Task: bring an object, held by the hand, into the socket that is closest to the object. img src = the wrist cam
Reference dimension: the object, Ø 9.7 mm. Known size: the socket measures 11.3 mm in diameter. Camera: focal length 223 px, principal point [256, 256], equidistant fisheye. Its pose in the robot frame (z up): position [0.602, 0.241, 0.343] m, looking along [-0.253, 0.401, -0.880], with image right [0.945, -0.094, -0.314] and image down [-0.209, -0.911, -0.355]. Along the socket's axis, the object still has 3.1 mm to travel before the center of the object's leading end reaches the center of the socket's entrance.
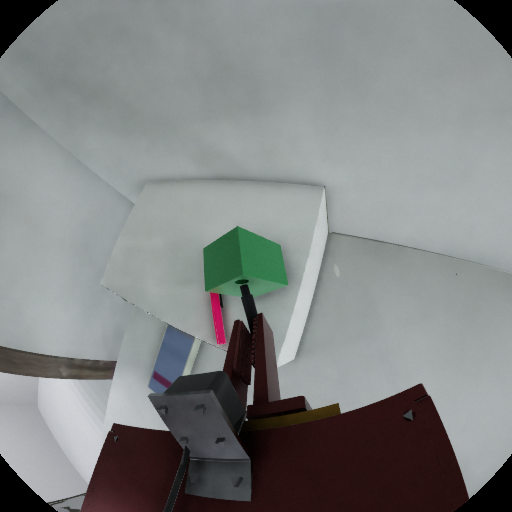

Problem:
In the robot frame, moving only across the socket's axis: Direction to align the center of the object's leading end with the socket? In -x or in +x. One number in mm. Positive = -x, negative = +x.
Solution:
0

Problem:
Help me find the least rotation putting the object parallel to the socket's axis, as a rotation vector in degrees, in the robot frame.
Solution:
[-1, 0, -8]

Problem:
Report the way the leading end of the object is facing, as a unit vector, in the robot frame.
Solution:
[-0.18, 0.98, 0.02]

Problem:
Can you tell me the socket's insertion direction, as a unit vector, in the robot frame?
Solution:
[-0.04, 1.00, 0.00]

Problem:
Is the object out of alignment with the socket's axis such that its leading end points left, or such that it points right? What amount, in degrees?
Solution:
8 deg left

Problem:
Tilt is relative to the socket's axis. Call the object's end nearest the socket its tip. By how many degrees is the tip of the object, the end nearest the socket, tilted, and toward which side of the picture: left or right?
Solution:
8° to the left

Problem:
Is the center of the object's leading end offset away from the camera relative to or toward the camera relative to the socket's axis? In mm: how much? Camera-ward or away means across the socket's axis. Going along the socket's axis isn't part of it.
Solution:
Hard to tell from this view: probably between 2 mm toward and 9 mm away. A closer look or another angle would help.

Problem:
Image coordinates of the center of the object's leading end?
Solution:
[243, 286]

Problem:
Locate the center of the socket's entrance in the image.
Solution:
[241, 281]

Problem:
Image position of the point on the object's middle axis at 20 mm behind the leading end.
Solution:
[250, 309]

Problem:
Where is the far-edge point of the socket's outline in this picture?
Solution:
[242, 283]

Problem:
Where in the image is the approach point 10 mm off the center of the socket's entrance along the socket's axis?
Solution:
[243, 293]

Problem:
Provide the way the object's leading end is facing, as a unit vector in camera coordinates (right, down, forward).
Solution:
[-0.27, -0.87, 0.42]

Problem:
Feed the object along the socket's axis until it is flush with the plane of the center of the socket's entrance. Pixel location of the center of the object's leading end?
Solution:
[243, 282]

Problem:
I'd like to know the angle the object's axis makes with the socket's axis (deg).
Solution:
8
